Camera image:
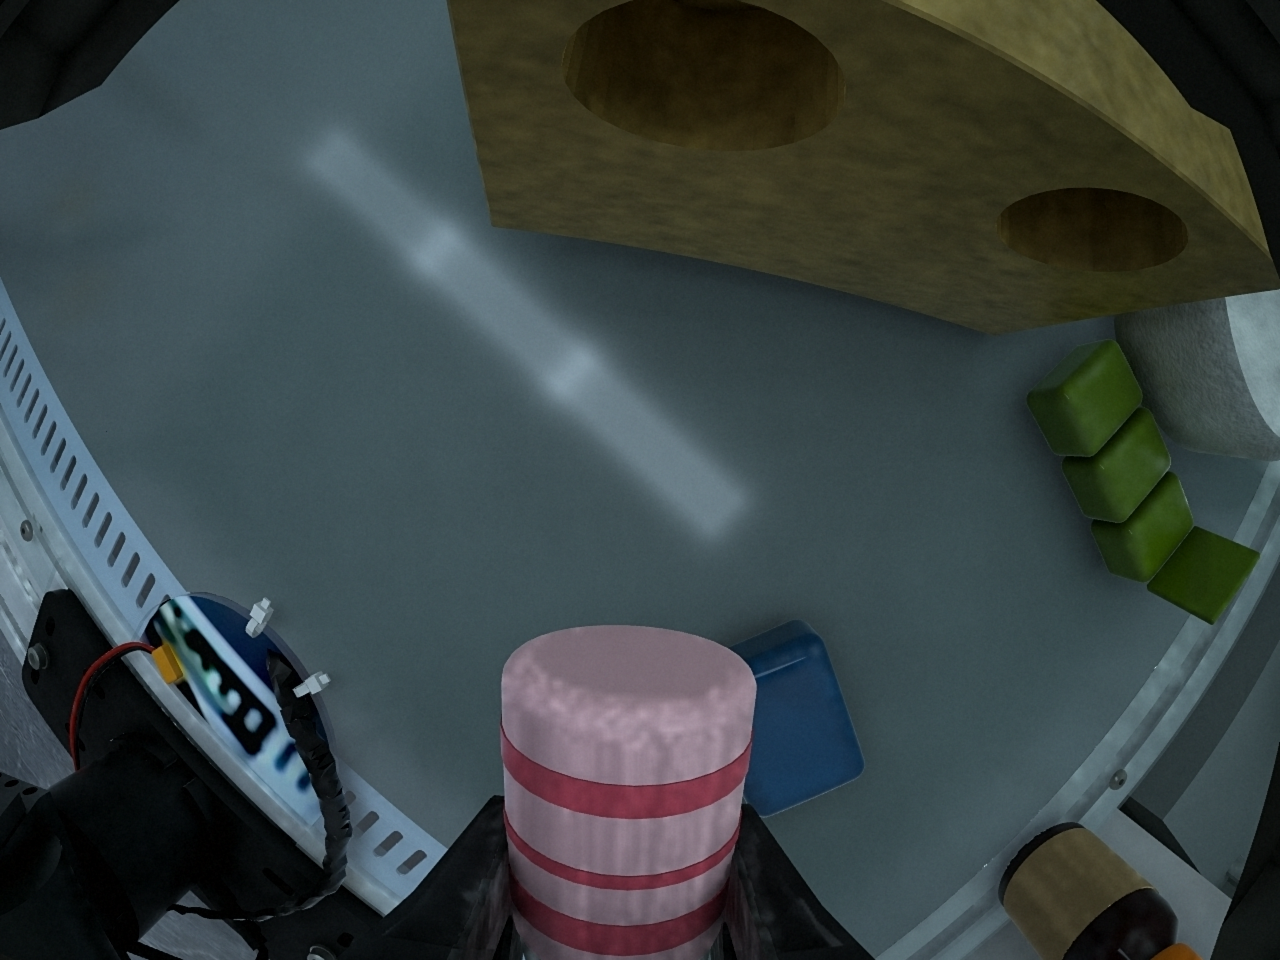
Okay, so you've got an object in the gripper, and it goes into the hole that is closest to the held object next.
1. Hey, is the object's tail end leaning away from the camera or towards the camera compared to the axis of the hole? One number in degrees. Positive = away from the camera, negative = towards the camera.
1
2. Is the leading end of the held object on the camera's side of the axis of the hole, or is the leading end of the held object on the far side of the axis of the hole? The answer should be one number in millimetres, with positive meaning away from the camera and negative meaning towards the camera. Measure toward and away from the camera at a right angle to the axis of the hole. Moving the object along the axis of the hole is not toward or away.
-0.2
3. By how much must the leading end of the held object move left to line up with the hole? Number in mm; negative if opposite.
0.2
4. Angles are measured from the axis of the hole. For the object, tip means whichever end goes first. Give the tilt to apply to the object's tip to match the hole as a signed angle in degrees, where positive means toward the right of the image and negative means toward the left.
+4°
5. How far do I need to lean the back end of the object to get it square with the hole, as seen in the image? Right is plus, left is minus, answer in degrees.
-4°
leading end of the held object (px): (630, 657)
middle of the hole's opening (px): (702, 86)
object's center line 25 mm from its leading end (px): (622, 819)
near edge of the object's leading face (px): (623, 711)
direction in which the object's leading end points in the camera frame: [0.05, -1.00, -0.07]
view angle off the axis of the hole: 56°
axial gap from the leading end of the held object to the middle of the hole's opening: 75.7 mm
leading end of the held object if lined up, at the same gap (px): (629, 657)
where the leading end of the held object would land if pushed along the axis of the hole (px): (703, 85)
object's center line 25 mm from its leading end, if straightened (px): (608, 820)
